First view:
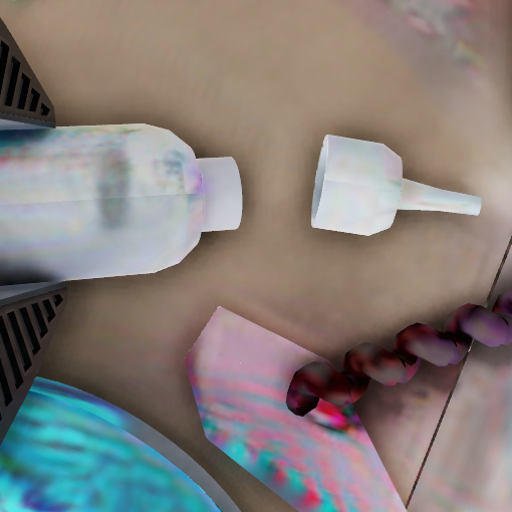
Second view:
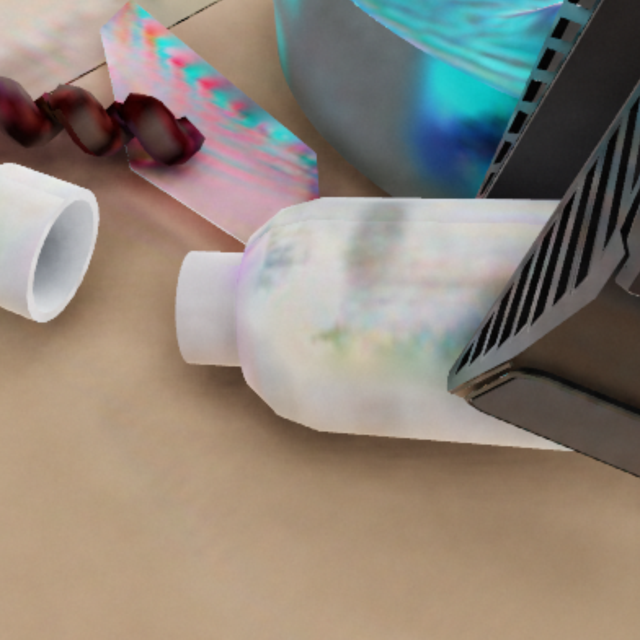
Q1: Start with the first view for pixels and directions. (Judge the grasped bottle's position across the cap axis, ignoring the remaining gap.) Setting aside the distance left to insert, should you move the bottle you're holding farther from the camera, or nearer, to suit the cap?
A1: Nearer
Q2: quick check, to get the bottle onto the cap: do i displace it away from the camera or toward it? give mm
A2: toward the camera, 5 mm
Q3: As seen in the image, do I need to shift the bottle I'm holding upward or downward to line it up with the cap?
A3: upward
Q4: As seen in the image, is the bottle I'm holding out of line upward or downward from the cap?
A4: downward
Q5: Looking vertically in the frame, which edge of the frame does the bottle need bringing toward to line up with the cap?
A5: The top edge
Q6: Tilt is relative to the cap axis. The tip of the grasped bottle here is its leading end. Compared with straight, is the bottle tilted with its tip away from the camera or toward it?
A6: It's tilted with its tip away from the camera.
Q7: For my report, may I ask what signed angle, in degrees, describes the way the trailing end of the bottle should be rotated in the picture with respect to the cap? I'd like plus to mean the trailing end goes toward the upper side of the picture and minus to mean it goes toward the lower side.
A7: +12°
